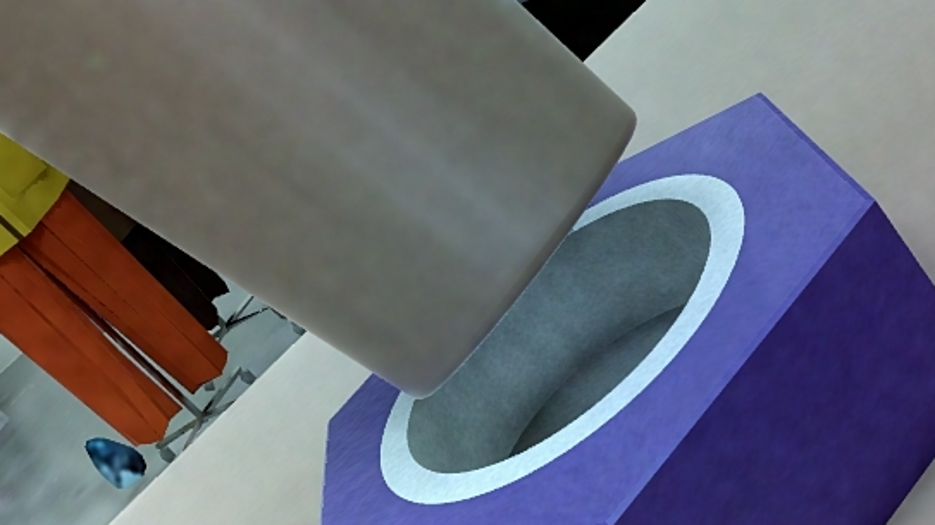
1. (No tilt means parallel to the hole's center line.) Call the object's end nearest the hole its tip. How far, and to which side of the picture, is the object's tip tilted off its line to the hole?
11° to the right
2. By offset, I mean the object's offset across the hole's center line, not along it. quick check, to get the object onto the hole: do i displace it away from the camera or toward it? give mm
toward the camera, 2.6 mm
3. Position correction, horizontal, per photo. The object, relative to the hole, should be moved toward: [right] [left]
Left
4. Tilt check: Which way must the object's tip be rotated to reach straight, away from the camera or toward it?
The tip must be rotated 16° away from the camera.
